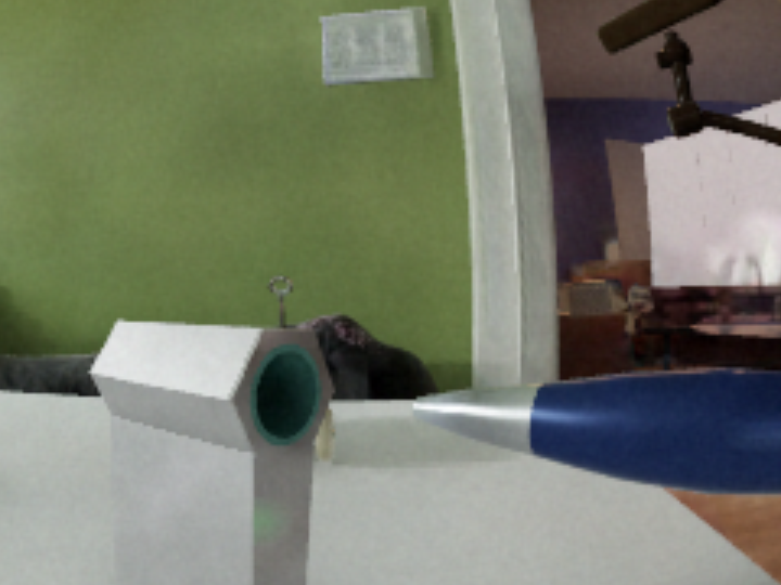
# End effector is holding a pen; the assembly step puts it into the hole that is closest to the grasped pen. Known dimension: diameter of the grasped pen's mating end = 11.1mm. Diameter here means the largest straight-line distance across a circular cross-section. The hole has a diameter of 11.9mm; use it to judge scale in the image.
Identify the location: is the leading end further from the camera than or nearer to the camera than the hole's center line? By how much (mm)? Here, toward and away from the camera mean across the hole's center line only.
Nearer, 0.8 mm
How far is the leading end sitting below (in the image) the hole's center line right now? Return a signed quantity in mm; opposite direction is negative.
-0.4
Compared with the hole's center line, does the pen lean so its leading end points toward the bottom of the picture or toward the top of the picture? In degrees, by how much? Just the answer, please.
0 deg
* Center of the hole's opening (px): (287, 395)
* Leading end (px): (417, 407)
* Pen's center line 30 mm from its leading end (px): (687, 429)
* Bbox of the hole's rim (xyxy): [256, 351, 316, 438]
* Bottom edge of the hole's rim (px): (281, 438)
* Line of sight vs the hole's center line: 48 deg
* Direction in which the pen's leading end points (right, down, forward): [-0.73, 0.03, 0.68]
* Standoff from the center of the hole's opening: 20.8 mm
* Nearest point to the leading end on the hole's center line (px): (420, 412)
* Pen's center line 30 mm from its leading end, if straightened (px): (687, 429)
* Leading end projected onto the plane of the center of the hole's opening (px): (284, 391)
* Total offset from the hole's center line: 0.9 mm
